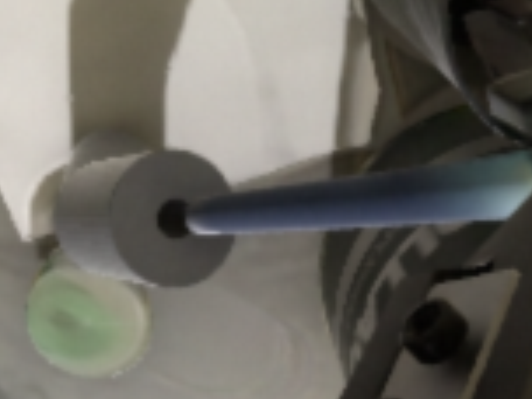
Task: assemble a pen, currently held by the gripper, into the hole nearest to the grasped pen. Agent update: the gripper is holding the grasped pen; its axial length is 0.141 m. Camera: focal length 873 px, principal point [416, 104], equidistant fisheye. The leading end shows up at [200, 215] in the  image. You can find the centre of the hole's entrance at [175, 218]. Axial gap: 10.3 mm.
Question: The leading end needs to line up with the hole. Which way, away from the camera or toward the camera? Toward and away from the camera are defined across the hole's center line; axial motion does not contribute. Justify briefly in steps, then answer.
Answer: Leading end at [200, 215], hole at [175, 218]
Gap along the axis ≈ 10.3 mm
Pushed straight in, it lands at [183, 215]
Its miss has a component of 7.7 px away from the camera
Scale that way ≈ 3.92 px/mm
Offset = 7.7 / 3.92 = 2.0 mm
So: Toward

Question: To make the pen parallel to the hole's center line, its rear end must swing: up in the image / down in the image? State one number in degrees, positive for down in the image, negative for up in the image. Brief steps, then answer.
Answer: Leading end at [200, 215]
50 mm back along its center line: [317, 205]
If it were straight, that would be at [314, 215]
The difference has a component of 9.8 px up in the image
At about 5.69 px/mm, that's 9.8 / 5.69 = 1.7 mm
Its rear end leans asin(1.7 / 50) = 2° that way, so its leading end points down in the image
So: 2
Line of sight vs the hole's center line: 22°
